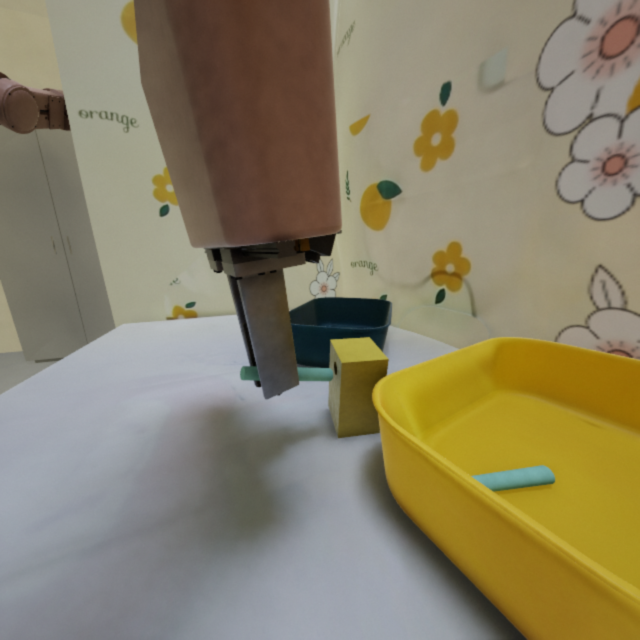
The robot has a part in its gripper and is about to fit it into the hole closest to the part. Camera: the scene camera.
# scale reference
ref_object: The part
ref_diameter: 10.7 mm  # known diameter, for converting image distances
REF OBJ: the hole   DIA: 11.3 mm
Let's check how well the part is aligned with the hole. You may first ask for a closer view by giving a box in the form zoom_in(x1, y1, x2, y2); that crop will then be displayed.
zoom_in(270, 330, 370, 430)
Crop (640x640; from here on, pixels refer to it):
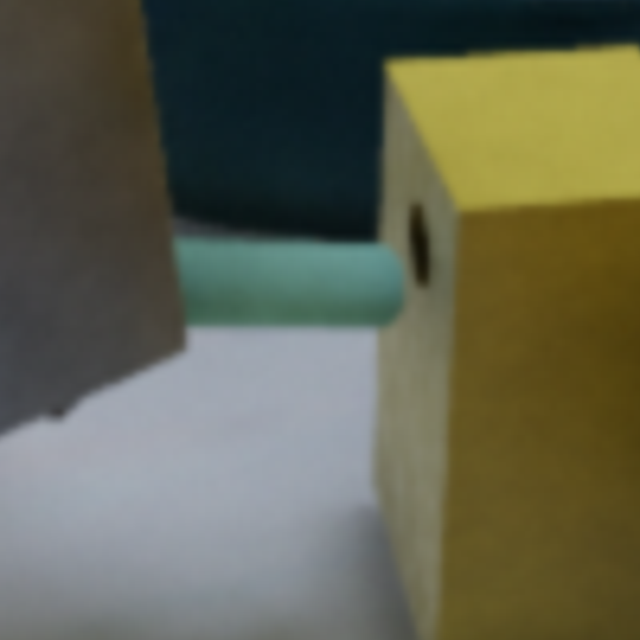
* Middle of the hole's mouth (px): [419, 245]
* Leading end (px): [381, 286]
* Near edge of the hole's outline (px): [429, 244]
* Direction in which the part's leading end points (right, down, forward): [0.81, 0.14, 0.57]
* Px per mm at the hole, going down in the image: 7.8
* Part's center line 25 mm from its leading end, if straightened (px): [188, 302]
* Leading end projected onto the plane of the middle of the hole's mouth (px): [425, 282]
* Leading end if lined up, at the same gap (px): [376, 248]
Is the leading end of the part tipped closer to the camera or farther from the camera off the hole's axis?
Farther
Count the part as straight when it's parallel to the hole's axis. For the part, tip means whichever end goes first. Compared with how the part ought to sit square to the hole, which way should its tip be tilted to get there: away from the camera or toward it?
Toward it
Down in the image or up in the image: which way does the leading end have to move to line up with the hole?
Up
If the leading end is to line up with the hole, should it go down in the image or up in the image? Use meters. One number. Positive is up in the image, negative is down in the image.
0.005
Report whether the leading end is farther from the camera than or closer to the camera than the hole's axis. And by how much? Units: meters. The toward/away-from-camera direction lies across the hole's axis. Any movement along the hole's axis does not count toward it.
Can't tell exactly from this view: somewhere between 0.005 m closer and 0.012 m farther. A closer look or another angle would help.
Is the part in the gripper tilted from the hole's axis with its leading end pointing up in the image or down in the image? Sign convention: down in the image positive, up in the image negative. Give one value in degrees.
4.8
